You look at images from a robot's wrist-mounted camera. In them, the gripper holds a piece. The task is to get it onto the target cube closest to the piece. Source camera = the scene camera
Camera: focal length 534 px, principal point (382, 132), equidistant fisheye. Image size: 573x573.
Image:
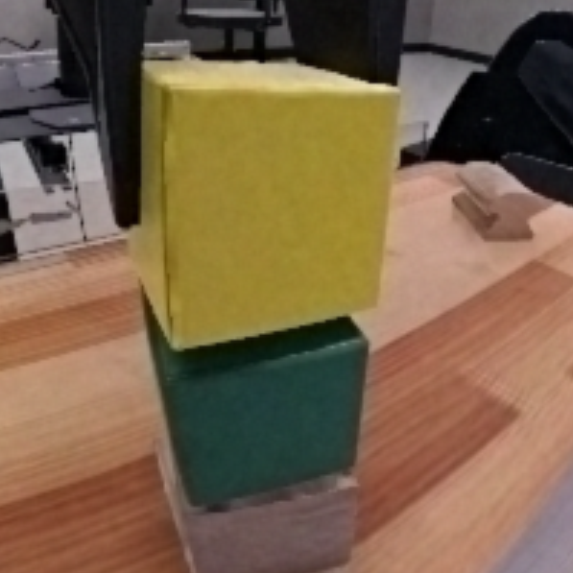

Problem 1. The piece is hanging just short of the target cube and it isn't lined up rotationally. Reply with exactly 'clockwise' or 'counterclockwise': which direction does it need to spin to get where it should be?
clockwise

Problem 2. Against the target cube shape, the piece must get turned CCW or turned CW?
CW

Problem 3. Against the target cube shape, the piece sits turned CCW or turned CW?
CCW

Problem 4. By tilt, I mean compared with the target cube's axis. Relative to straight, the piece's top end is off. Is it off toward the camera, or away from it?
away

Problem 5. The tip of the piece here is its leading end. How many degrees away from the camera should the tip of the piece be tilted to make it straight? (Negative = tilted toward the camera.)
5°

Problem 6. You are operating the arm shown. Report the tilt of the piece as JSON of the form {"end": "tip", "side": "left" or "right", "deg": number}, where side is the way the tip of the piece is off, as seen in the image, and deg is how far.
{"end": "tip", "side": "left", "deg": 2}

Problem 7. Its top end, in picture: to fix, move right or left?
left

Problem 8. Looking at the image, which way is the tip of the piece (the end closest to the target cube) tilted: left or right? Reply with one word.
left
